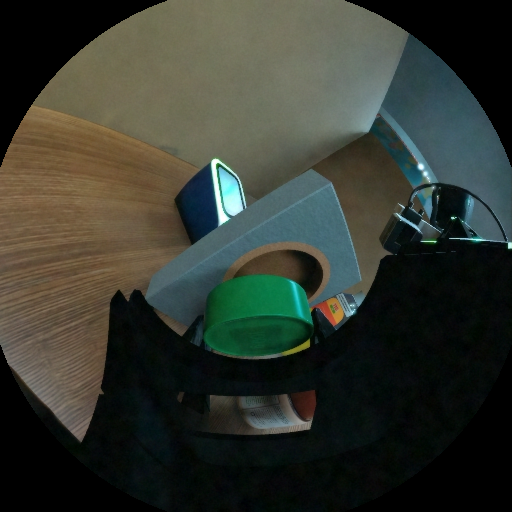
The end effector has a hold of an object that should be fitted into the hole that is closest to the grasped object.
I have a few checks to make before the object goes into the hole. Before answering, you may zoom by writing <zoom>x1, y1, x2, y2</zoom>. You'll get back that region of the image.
<zoom>120, 170, 360, 410</zoom>
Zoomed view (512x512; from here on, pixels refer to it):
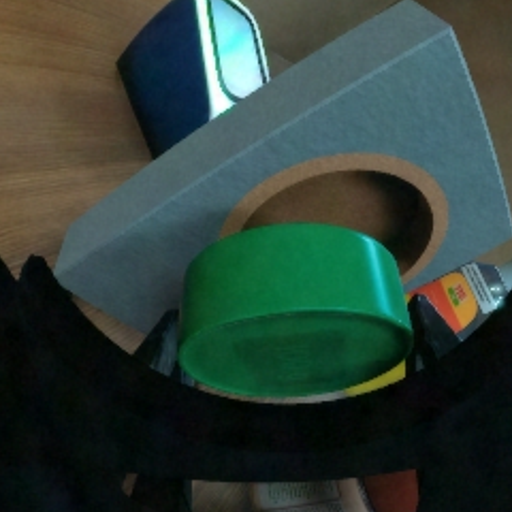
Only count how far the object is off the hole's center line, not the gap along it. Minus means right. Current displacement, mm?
18 mm
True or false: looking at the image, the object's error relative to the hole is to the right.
False
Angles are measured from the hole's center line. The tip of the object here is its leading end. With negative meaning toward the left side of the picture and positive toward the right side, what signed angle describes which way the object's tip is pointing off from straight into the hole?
+4°
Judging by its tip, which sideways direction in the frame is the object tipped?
Right
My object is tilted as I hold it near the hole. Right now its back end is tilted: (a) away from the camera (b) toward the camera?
a
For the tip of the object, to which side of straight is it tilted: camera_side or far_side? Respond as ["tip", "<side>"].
["tip", "camera_side"]
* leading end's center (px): (290, 293)
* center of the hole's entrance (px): (337, 250)
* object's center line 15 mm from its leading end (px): (294, 337)
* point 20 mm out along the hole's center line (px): (350, 299)
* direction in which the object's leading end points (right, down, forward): [-0.06, -0.68, 0.73]
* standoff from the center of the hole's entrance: 15 mm
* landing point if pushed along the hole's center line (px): (285, 257)
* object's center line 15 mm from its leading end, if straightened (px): (297, 335)
